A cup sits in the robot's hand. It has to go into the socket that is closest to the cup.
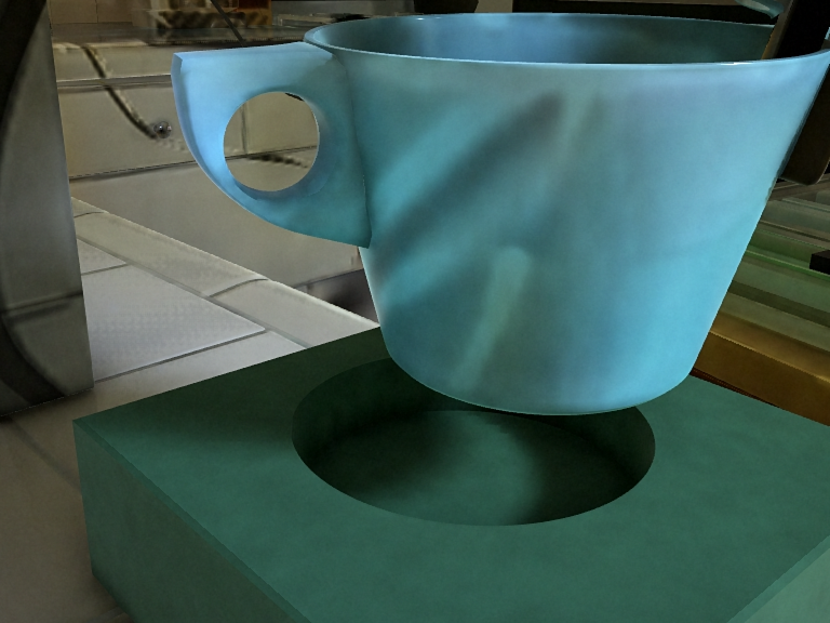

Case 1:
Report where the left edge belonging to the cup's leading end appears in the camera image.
(386, 335)
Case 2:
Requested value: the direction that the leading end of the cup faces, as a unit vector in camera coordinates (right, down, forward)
[-0.01, 0.92, 0.39]
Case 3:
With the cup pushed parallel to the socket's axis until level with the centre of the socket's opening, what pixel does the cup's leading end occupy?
(531, 406)
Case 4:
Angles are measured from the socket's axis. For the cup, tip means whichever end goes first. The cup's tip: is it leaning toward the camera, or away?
away
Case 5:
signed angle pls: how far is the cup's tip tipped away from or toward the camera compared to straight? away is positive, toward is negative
+2°
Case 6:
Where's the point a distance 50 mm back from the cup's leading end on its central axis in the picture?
(551, 115)
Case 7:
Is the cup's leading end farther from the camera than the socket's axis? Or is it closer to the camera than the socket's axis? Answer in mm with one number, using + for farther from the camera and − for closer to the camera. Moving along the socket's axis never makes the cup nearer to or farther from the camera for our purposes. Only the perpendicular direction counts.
10
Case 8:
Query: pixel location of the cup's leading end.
(536, 344)
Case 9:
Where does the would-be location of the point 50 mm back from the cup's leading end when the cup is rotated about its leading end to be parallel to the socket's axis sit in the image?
(553, 113)
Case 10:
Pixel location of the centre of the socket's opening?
(471, 422)
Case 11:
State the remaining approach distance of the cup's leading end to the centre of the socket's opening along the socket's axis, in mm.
15 mm
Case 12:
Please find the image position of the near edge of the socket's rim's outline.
(457, 524)
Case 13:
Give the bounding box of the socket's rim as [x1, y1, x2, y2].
[291, 351, 655, 525]
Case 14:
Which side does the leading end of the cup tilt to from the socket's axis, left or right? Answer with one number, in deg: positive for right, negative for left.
0
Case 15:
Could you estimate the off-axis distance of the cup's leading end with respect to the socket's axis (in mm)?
16 mm
